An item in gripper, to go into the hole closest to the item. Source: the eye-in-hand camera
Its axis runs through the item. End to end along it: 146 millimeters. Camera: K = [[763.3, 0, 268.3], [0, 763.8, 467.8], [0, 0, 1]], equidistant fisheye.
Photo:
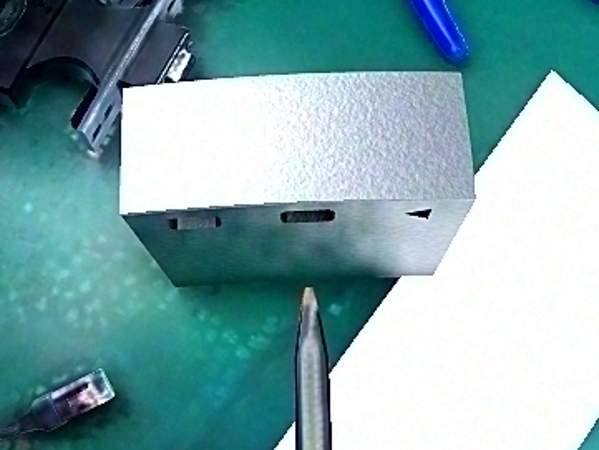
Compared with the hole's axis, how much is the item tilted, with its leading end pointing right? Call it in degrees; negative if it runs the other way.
0
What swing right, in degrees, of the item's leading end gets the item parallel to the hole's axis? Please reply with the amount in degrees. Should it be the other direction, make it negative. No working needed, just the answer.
0
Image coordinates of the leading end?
(309, 288)
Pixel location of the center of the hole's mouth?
(307, 216)
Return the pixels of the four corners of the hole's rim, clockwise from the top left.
(279, 211), (335, 209), (334, 221), (281, 223)
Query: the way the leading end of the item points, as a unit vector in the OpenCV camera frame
[-0.03, -1.00, 0.02]
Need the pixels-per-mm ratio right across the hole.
3.5
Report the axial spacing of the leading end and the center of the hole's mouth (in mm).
22
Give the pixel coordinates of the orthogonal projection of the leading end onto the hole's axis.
(310, 289)
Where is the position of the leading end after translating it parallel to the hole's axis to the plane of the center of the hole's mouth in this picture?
(305, 214)
